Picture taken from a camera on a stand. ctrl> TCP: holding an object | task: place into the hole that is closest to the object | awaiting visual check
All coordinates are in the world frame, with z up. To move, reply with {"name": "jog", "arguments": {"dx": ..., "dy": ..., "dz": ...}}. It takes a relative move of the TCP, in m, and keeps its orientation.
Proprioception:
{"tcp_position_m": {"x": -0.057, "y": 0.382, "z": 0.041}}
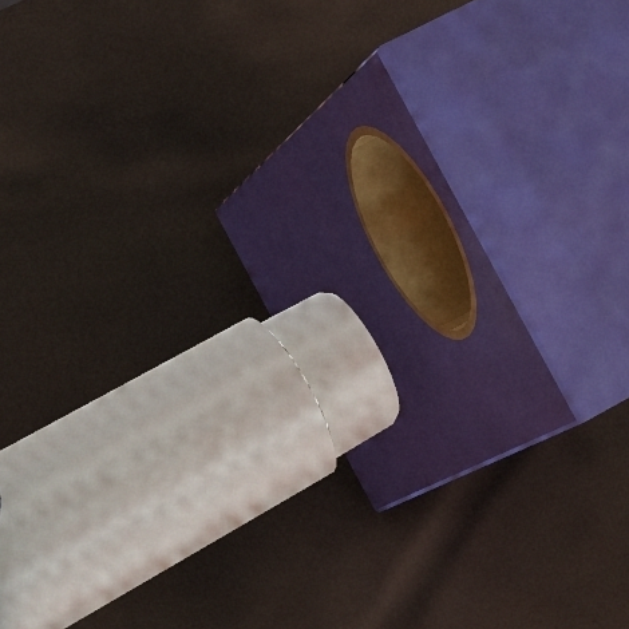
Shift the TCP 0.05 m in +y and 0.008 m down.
{"name": "jog", "arguments": {"dx": 0.000, "dy": 0.050, "dz": -0.008}}
